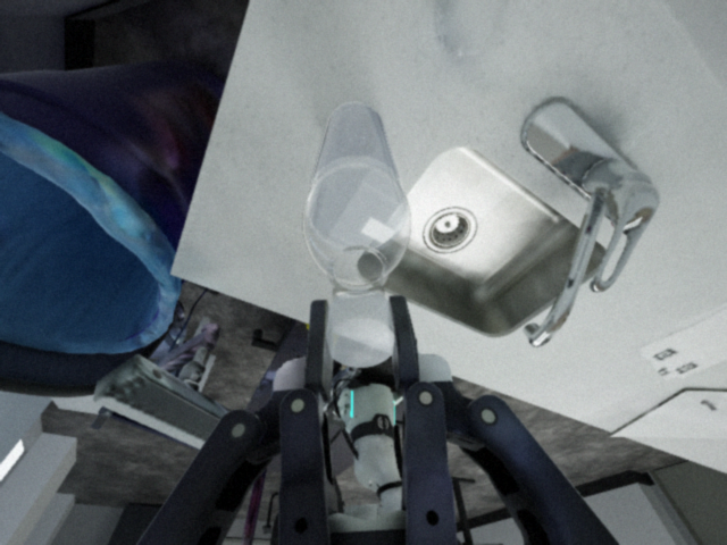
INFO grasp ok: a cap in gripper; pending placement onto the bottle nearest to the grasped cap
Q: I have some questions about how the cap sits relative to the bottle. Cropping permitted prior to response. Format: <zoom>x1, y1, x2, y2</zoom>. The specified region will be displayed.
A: <zoom>320, 220, 510, 410</zoom>
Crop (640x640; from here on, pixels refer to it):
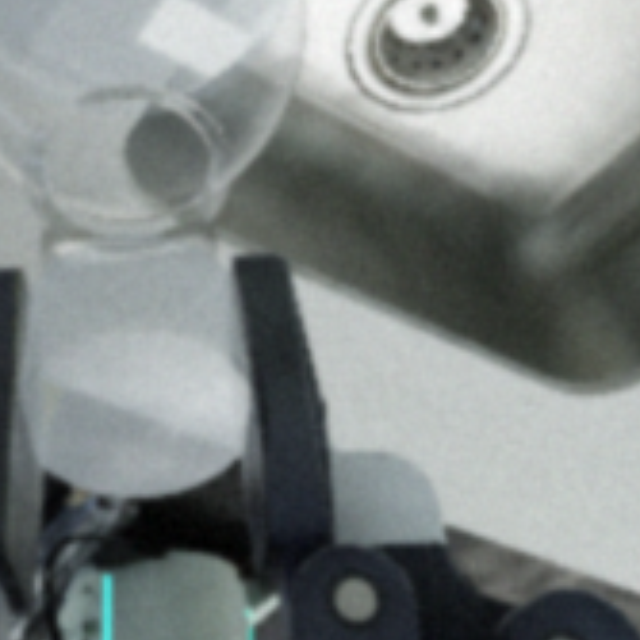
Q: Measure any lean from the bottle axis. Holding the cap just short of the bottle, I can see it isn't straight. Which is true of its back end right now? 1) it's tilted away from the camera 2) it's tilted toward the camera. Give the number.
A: 2
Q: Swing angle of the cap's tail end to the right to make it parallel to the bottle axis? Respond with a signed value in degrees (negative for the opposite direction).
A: 0
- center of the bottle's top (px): x=127, y=178
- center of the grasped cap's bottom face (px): x=134, y=321
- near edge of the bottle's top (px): x=125, y=92
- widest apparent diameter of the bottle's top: 210 px
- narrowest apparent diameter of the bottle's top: 160 px
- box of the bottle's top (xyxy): [22, 92, 232, 253]
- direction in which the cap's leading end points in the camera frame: [-0.03, -0.54, 0.84]
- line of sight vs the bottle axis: 40 degrees
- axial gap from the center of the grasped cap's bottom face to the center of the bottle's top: 29.8 mm
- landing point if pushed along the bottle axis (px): x=130, y=179
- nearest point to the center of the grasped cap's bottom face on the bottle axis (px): x=131, y=320
